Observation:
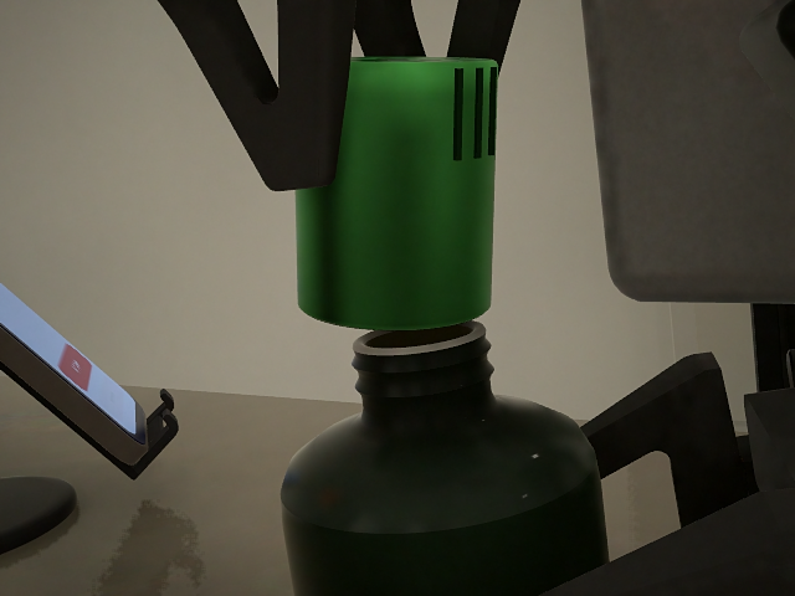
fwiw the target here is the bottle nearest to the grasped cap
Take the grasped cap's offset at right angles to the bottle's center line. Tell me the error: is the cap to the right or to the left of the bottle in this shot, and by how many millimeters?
To the left, 4 millimeters

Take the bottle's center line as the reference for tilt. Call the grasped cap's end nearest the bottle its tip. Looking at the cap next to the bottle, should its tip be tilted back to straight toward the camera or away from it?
Its tip should be tilted back toward the camera.

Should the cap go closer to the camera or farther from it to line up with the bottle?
Closer

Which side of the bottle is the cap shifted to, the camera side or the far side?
The far side, 4 mm.

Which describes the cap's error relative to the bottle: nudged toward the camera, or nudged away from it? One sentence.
It's nudged away from the camera.

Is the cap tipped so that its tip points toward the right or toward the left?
Its tip points toward the left.

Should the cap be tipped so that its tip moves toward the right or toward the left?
Its tip should move toward the right.
